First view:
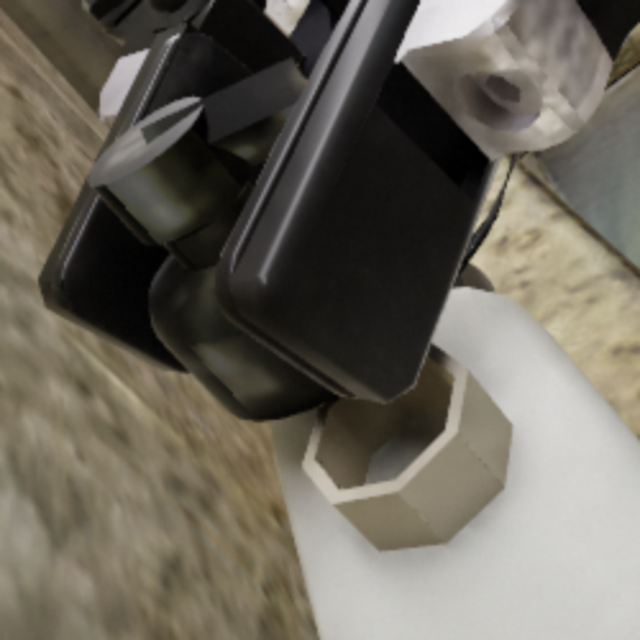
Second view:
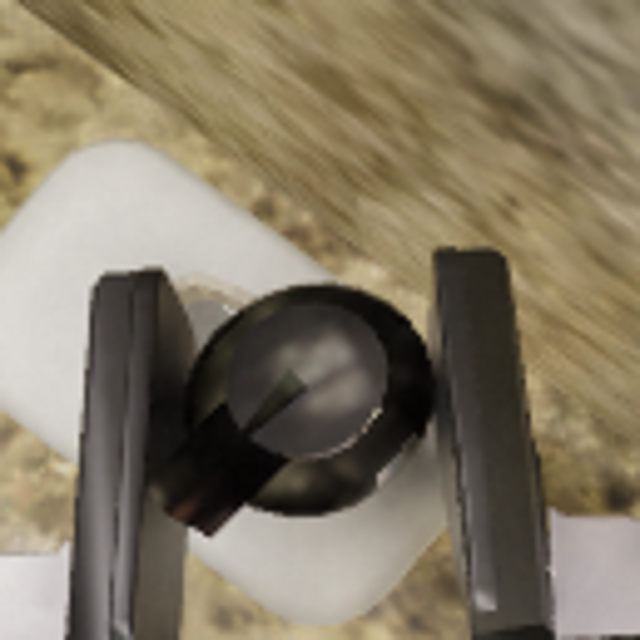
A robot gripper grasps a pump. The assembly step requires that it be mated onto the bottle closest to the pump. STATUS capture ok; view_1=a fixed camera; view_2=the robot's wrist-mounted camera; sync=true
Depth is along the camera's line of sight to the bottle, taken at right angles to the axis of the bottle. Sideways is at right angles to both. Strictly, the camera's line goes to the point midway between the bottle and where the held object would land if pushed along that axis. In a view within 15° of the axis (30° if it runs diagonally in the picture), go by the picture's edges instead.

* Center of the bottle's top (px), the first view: [383, 419]
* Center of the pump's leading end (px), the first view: [315, 342]
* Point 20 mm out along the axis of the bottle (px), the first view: [264, 286]
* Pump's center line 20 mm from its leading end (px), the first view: [207, 215]
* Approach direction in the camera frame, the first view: [0.57, 0.69, 0.44]
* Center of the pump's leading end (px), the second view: [312, 409]
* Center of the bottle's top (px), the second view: [195, 356]
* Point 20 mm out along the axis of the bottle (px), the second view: [173, 323]
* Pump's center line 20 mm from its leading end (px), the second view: [308, 390]
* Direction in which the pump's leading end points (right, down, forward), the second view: [0.02, 0.09, 1.00]
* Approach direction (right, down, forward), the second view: [0.02, 0.11, 0.99]
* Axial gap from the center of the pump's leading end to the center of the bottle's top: 3.0 mm
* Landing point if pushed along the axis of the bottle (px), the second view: [312, 413]
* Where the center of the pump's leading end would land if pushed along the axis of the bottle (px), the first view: [330, 359]

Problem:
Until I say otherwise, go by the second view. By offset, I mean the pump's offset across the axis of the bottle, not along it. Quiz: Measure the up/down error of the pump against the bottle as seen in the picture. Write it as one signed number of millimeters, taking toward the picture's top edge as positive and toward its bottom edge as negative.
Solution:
-6.5 mm

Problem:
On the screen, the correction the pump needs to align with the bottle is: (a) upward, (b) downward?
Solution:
(a) upward

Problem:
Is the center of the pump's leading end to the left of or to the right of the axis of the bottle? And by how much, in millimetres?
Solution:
13.2 mm right

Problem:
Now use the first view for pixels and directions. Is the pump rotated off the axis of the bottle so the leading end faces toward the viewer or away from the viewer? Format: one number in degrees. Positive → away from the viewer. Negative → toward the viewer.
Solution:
0

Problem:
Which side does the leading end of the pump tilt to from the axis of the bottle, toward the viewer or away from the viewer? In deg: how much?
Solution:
0°
